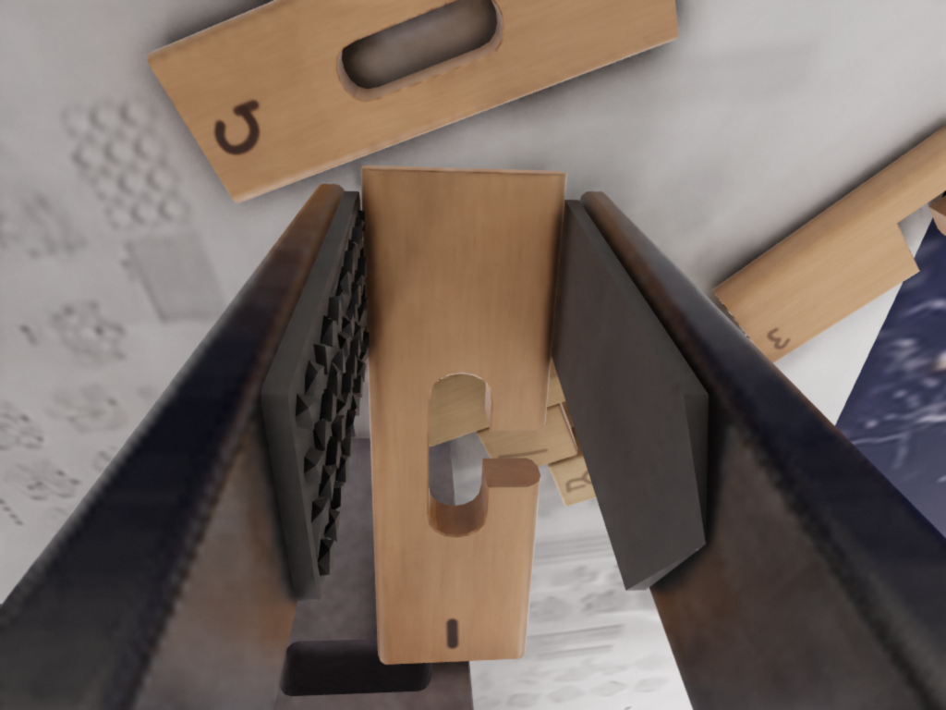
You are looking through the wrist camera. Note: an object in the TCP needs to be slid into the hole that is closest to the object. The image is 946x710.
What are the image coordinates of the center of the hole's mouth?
(357, 665)
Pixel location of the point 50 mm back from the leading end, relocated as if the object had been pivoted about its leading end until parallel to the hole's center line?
(491, 474)
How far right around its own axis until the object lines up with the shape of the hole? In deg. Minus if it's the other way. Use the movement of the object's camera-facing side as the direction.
+2
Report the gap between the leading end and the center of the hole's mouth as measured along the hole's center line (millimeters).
10 mm
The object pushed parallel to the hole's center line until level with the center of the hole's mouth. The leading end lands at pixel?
(446, 669)
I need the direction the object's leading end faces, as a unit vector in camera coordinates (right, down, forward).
[-0.03, 0.93, 0.36]
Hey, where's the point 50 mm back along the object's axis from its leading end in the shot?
(458, 420)
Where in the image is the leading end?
(452, 644)
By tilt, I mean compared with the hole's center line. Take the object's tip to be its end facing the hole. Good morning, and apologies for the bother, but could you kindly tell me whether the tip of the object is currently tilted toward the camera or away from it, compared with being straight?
Toward
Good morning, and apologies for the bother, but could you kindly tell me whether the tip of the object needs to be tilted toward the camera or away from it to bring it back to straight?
Away
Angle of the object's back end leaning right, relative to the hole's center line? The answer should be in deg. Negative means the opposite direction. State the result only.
-6
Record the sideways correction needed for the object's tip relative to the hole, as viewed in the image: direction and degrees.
Left, 6°
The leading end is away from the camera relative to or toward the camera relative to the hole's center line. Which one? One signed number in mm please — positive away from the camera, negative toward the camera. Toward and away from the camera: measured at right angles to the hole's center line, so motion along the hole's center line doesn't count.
+1
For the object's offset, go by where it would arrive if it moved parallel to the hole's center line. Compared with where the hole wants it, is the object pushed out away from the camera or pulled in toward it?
Pushed out
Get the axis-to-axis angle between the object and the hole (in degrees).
16°
